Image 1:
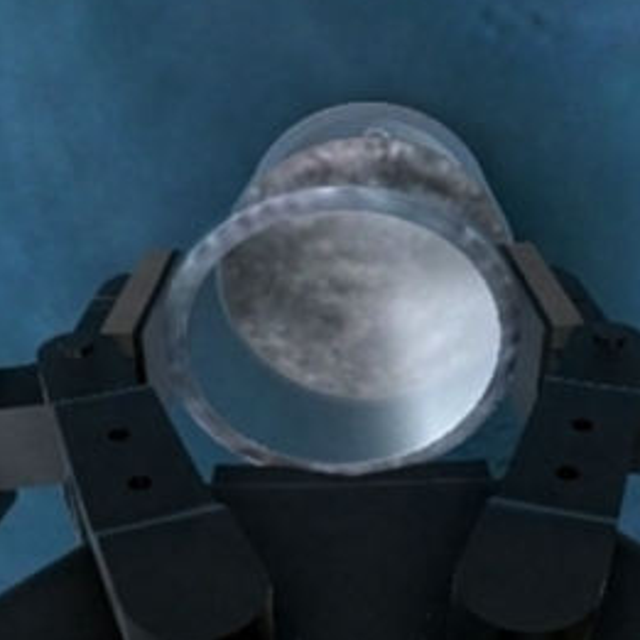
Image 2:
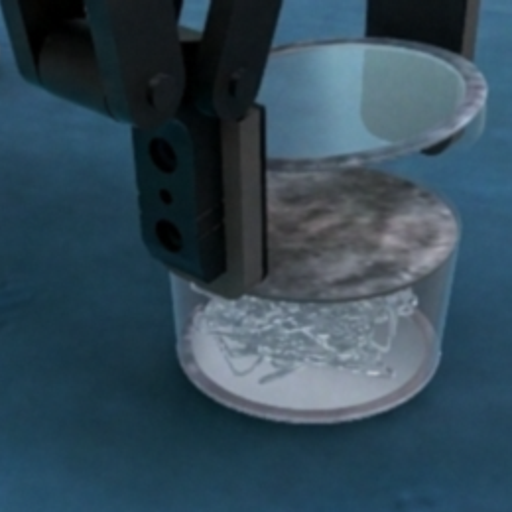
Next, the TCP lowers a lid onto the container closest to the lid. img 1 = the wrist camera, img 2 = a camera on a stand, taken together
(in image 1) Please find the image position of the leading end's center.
(341, 332)
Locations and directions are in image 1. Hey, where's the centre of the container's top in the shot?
(366, 278)
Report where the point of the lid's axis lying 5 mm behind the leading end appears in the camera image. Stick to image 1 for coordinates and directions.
(341, 349)
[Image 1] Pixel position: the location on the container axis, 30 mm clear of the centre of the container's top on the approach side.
(361, 361)
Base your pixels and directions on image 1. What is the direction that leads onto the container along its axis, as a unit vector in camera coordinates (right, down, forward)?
[0.11, -0.27, 0.96]
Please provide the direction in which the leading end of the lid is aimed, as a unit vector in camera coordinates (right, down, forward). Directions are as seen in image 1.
[0.04, -0.34, 0.94]
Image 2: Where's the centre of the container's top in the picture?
(311, 224)
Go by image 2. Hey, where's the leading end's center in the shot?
(322, 125)
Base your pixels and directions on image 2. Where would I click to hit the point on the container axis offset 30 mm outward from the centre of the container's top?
(316, 79)
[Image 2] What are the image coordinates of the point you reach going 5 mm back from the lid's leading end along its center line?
(321, 101)
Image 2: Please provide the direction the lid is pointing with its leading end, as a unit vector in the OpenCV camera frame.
[0.14, 0.80, 0.58]
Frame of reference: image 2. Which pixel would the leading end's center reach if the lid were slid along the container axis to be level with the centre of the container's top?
(319, 215)
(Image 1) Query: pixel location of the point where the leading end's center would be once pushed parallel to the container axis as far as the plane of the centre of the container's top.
(346, 282)
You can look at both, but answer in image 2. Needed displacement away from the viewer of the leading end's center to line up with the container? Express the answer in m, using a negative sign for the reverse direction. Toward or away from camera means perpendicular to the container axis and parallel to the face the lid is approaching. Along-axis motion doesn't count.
-0.0036
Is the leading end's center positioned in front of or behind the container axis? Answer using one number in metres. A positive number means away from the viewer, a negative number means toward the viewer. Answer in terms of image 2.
0.0036
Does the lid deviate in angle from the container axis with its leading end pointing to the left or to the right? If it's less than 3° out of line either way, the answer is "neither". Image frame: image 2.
right
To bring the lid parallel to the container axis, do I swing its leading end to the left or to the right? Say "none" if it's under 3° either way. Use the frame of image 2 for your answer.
left
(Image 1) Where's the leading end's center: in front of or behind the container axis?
behind
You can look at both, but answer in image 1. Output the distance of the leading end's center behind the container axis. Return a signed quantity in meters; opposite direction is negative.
0.0012
